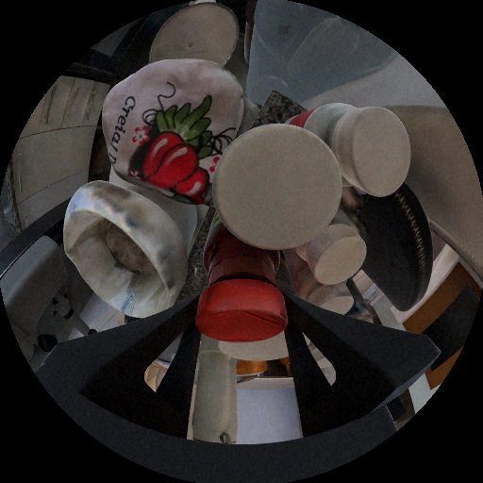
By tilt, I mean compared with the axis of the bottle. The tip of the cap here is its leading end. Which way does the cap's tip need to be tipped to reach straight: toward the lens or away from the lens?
Away from the lens, by 5.4°.

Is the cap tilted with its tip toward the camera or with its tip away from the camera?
It's tilted 5.4° with its tip toward the camera.

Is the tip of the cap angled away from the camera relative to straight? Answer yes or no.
no
